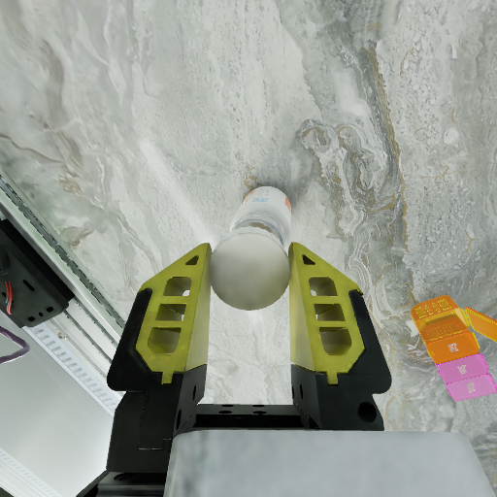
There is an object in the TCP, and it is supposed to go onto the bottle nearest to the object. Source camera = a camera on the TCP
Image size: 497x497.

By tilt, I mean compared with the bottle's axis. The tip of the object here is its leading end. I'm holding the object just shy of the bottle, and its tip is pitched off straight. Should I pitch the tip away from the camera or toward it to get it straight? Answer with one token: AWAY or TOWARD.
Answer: TOWARD
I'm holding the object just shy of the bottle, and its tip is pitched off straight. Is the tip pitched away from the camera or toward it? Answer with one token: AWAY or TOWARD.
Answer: AWAY
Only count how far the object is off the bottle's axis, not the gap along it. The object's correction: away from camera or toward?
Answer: Away from the camera.
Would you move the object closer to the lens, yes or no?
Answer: No
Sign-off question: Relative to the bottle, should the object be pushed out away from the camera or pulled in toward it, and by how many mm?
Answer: Out away from the camera, 2 mm
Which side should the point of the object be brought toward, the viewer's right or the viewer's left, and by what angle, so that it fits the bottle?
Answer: The viewer's right, 5°
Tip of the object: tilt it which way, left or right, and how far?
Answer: 5° to the right
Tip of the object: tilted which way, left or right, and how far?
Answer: 5° to the left
